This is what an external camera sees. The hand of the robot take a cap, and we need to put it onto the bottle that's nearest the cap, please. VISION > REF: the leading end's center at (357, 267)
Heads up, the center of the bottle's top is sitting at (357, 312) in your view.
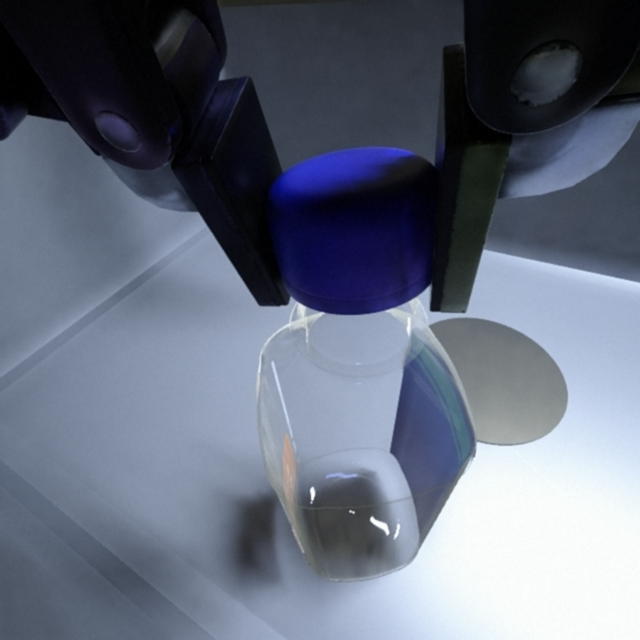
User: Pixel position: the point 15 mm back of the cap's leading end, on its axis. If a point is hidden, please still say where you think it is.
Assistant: (351, 195)

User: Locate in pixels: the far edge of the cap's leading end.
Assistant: (358, 231)

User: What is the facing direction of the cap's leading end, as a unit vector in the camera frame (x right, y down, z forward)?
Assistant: [0.15, 0.75, 0.65]

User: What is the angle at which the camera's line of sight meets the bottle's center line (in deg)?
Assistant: 45°

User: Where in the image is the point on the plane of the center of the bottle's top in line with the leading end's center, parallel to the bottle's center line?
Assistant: (357, 317)

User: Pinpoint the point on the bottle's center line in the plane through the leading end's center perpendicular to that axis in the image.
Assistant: (358, 262)

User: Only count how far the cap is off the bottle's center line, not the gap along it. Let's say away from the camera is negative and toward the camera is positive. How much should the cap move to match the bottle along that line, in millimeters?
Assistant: -2 mm

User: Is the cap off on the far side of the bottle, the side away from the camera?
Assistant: No

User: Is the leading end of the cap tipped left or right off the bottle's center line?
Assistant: right

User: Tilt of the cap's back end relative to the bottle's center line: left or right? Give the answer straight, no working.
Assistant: left

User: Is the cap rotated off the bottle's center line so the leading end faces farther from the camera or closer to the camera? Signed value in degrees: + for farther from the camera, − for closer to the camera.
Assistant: -4

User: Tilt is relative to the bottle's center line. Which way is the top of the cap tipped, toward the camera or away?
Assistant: away
